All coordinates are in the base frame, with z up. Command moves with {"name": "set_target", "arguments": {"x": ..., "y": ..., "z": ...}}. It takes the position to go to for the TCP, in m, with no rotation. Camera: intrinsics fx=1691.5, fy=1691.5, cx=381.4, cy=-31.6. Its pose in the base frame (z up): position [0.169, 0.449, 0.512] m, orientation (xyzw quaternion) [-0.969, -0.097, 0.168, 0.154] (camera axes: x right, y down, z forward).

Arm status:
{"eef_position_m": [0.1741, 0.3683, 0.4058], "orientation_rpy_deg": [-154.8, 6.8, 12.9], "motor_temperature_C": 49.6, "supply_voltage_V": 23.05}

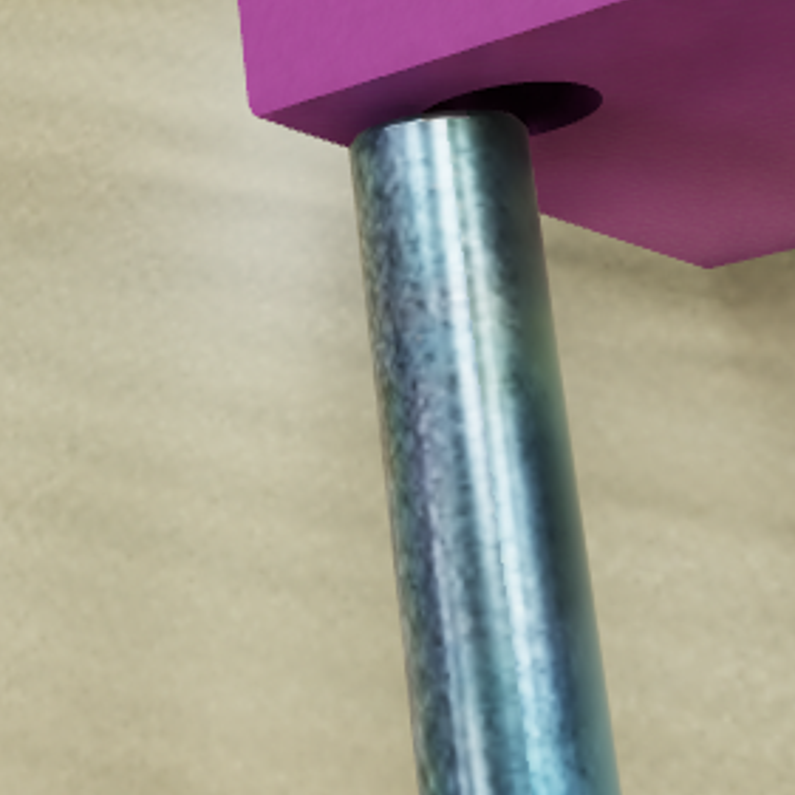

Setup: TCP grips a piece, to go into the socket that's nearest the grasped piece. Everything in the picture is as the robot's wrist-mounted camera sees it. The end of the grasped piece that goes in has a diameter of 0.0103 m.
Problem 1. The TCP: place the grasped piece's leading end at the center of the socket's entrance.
{"name": "set_target", "arguments": {"x": 0.1773, "y": 0.3705, "z": 0.4033}}
